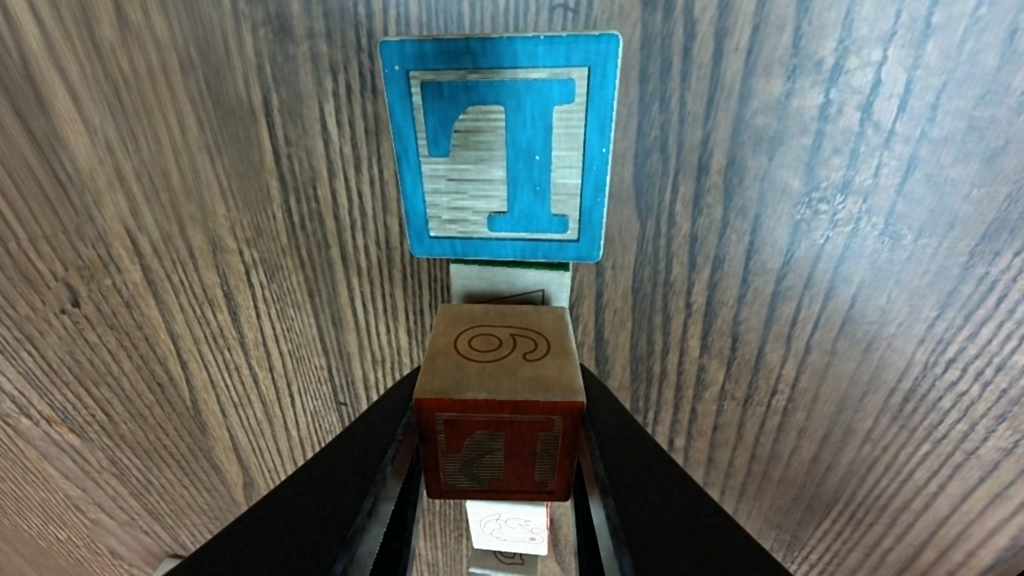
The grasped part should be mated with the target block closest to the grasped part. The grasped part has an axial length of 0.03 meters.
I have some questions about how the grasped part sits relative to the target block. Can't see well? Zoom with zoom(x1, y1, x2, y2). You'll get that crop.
zoom(390, 230, 730, 570)
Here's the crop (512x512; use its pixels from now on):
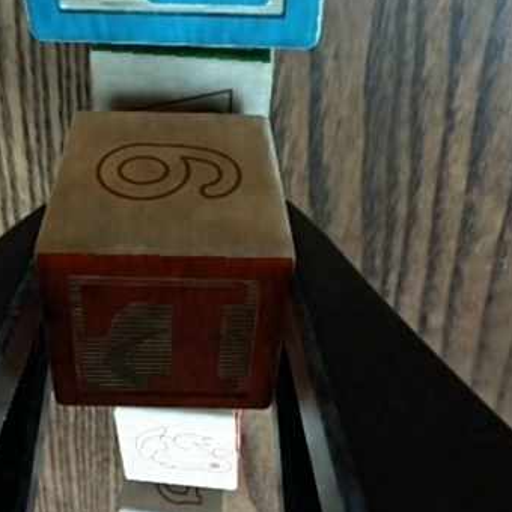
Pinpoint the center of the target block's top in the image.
(178, 133)
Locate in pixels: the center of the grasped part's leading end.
(170, 184)
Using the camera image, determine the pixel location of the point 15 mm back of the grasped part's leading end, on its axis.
(167, 252)
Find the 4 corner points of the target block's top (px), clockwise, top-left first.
(86, 48), (274, 61), (259, 209), (97, 194)
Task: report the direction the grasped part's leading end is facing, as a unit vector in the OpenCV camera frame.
[0.01, -0.51, 0.86]
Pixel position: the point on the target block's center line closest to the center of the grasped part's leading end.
(172, 158)
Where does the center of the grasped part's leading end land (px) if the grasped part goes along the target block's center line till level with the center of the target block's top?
(175, 159)
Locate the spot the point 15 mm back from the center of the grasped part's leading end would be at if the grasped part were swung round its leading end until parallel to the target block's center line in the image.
(155, 250)
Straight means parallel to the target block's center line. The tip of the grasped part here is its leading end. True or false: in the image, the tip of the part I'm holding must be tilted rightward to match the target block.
True
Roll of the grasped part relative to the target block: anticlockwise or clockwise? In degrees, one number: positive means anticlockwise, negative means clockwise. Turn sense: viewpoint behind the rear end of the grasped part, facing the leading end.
-1
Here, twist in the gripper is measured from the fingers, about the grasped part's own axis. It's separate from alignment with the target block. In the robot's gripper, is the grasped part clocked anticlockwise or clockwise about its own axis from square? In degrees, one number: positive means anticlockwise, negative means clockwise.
0
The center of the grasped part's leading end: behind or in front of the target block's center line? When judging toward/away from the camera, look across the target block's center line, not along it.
behind
